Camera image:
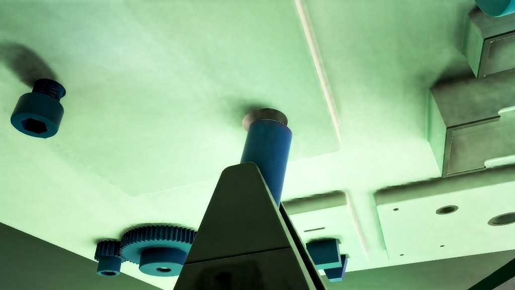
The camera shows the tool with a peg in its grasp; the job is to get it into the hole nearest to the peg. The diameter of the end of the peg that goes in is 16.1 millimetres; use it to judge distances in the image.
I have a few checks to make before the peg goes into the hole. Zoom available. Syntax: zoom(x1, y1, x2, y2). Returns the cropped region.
zoom(210, 60, 330, 180)
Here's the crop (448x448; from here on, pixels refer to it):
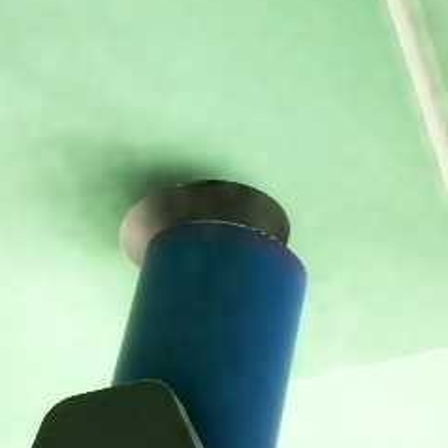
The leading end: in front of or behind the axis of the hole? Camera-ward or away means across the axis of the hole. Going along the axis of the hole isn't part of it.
In front
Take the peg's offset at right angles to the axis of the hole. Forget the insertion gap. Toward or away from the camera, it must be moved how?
Away from the camera
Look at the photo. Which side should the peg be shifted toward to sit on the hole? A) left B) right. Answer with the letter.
A
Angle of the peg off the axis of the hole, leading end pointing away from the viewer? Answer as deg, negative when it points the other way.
-4
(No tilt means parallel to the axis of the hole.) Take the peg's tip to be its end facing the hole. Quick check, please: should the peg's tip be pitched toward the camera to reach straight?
No
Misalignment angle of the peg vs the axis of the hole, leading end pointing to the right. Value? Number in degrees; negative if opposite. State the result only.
14
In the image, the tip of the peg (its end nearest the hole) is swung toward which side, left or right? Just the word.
right
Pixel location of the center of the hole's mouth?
[205, 236]
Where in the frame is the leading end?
[226, 265]
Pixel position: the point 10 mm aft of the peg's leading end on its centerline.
[207, 354]
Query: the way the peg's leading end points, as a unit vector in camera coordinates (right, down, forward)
[0.20, -0.85, 0.49]
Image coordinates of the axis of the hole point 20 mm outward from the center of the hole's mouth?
[215, 406]
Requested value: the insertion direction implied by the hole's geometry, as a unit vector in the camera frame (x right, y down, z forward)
[-0.04, -0.82, 0.58]
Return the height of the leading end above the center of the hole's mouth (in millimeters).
5
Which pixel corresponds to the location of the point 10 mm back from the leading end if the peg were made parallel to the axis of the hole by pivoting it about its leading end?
[232, 350]
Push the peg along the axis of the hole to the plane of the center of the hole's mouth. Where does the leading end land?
[223, 224]
